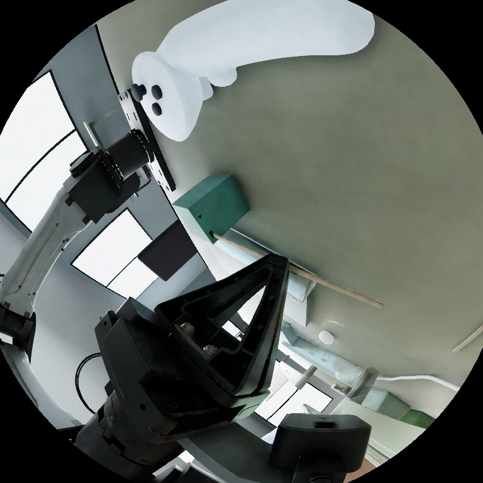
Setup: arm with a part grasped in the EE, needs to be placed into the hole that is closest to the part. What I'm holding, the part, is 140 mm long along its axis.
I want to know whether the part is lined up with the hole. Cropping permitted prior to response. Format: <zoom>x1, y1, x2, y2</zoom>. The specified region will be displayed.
<zoom>180, 180, 280, 280</zoom>
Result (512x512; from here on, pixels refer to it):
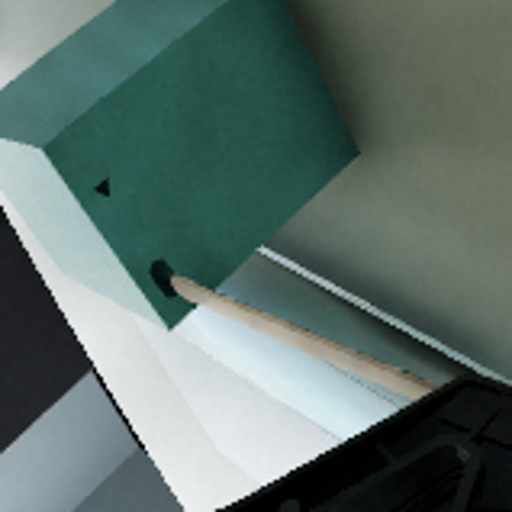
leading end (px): (174, 283)
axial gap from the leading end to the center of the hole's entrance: 3 mm

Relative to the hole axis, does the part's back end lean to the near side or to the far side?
far side

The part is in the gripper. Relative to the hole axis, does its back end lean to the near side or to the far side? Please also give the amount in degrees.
7° to the far side
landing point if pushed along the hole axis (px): (165, 279)
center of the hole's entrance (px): (165, 278)
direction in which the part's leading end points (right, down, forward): [-0.71, -0.28, 0.65]
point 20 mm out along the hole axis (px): (227, 306)
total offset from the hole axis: 0 mm
